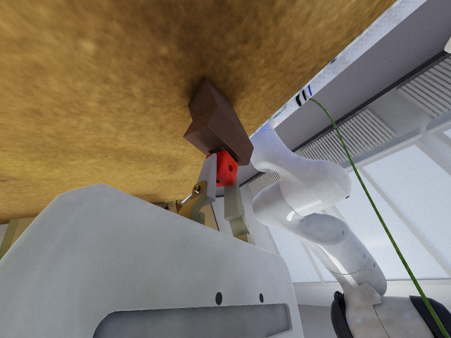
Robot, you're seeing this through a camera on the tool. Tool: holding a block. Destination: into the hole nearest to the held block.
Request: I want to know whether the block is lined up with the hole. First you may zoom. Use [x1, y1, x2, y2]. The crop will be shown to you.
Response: [170, 90, 270, 190]
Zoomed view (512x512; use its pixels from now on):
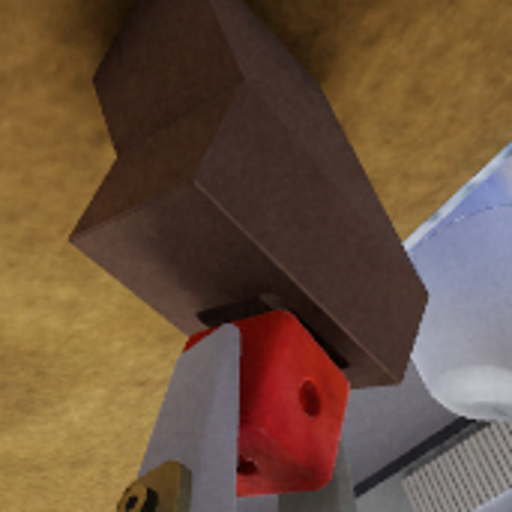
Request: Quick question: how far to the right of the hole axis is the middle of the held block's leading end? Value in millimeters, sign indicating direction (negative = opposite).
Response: +1.7
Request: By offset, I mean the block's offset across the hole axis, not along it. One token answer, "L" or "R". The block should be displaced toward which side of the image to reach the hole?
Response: L
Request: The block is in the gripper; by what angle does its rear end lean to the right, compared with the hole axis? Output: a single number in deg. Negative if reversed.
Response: +5
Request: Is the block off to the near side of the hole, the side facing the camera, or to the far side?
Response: near
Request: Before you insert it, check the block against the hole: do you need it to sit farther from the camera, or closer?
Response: Farther
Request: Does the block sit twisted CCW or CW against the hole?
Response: It sits twisted 7° CW.
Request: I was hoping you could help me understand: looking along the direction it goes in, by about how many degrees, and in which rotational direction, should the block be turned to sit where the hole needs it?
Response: 7° counterclockwise
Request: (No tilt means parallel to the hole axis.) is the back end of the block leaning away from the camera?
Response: no
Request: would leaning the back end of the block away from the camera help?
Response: yes
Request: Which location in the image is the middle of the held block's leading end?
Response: (271, 356)
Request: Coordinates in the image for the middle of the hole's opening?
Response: (271, 340)
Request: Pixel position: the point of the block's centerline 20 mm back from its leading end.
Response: (253, 418)
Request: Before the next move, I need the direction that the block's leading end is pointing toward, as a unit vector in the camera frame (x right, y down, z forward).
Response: [0.22, -0.82, 0.53]
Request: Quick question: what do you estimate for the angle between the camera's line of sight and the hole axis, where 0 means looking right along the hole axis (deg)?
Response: 62
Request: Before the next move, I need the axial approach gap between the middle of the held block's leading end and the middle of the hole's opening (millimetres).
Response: 8.2
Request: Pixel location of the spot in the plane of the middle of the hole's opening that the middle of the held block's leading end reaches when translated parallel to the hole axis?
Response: (281, 331)
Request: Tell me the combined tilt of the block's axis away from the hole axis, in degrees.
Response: 10
